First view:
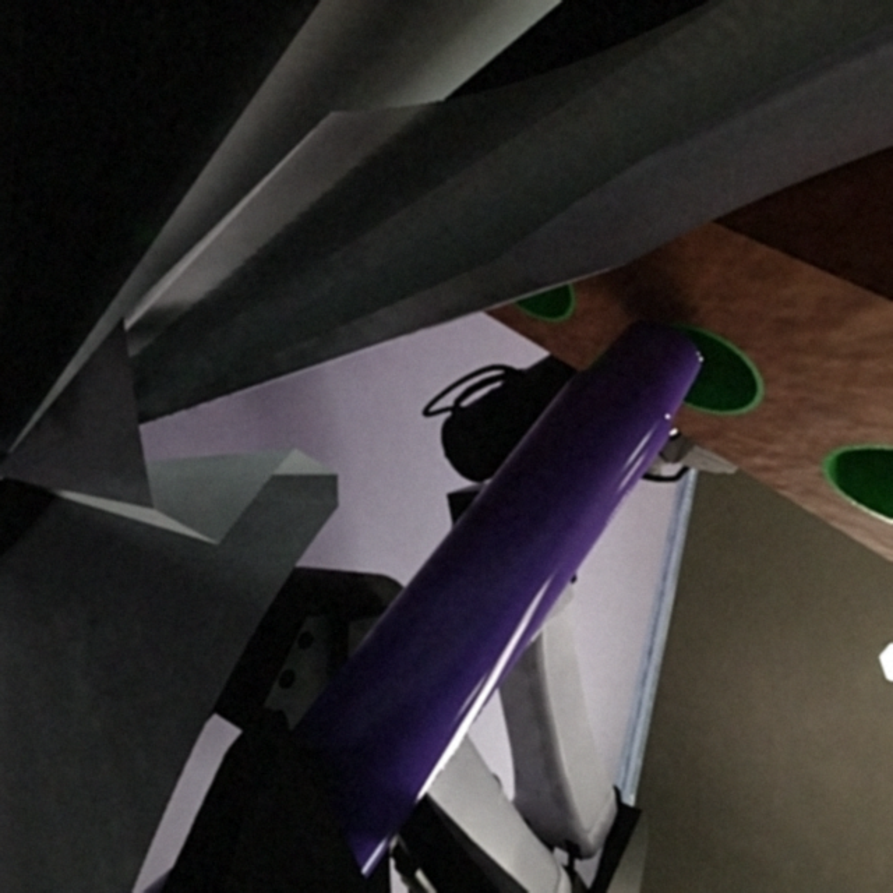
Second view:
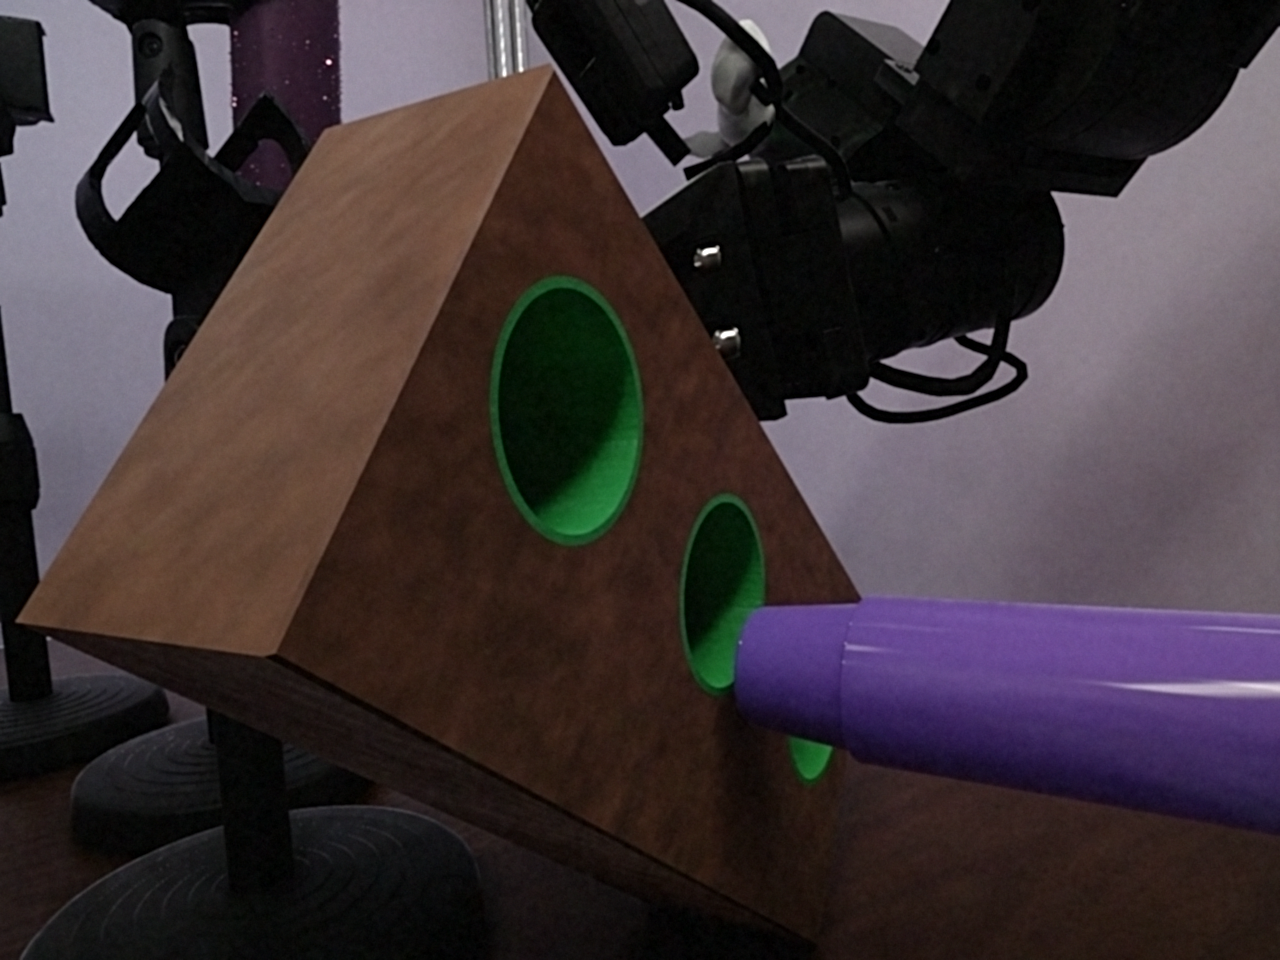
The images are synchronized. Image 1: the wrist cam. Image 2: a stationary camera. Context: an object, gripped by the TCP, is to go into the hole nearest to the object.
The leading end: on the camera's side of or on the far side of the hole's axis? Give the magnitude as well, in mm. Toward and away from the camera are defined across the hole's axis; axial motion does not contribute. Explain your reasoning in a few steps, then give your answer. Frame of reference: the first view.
The first view: leading end at (661, 348), hole at (692, 371)
The second view: leading end at (756, 666), hole at (726, 593)
Let g be the gap along the axis, d the offset away from the first view's camera, and s the offset to the right in the first view
s ≈ -11.1 mm
In the first view it looks -1.4 mm out along the axis: 0.85 g + 0.53 d + 0.02 s = -1.4
In the second view it looks 14.3 mm across the axis (down is positive): -0.89 d - 0.45 s = 14.3
Solving: g = 5.1 mm, d = -10.5 mm
=> Camera's side, 10.5 mm
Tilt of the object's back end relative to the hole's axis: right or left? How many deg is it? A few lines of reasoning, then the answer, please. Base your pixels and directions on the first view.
Leading end at (661, 348)
50 mm back along its center line: (563, 480)
If it were straight, that would be at (560, 479)
The difference has a component of 3.4 px right
At about 3.71 px/mm, that's 3.4 / 3.71 = 0.9 mm
Its back end leans asin(0.9 / 50) = 1° that way, so its leading end points left
=> Right, 1°
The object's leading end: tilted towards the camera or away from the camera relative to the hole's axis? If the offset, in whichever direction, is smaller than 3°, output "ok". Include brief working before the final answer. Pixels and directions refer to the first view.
Leading end at (661, 348)
50 mm back along its center line: (563, 480)
If it were straight, that would be at (560, 479)
The difference has a component of 0.6 px towards the camera
At about 0.88 px/mm, that's 0.6 / 0.88 = 0.7 mm
Its back end leans asin(0.7 / 50) = 1° that way, so its leading end points away from the camera
=> ok
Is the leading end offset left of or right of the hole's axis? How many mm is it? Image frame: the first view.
Left, 11.1 mm
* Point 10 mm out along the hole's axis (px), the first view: (674, 395)
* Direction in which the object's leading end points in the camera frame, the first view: [0.62, -0.77, 0.16]
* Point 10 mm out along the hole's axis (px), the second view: (772, 596)
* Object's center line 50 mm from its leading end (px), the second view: (1019, 694)
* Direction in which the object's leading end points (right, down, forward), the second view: [-0.85, 0.01, 0.52]
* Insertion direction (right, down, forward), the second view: [-0.86, 0.01, 0.50]
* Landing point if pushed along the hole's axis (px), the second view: (733, 663)
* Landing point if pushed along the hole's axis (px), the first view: (671, 335)
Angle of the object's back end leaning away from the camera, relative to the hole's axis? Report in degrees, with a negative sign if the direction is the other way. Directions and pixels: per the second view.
-1
